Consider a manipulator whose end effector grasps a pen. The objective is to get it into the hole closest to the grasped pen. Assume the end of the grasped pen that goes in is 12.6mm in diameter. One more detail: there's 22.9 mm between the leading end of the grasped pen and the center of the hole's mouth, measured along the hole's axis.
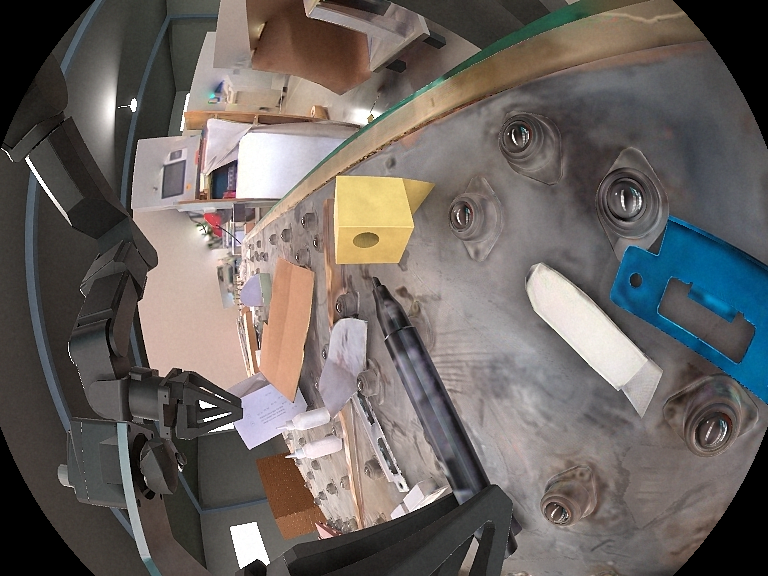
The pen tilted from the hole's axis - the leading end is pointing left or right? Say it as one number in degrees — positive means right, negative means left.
-15
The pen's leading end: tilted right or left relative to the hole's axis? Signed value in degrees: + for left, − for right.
15
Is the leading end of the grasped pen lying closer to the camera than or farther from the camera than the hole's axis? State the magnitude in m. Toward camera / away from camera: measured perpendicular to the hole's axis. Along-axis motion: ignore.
closer, 0.0020 m
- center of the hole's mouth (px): (366, 240)
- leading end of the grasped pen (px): (373, 277)
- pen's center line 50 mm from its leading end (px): (419, 376)
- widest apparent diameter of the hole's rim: 26 px
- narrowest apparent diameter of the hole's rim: 15 px
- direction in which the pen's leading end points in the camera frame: [-0.39, -0.82, 0.42]
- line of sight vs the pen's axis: 63°
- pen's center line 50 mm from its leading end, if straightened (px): (387, 385)
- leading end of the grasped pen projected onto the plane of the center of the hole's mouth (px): (368, 237)
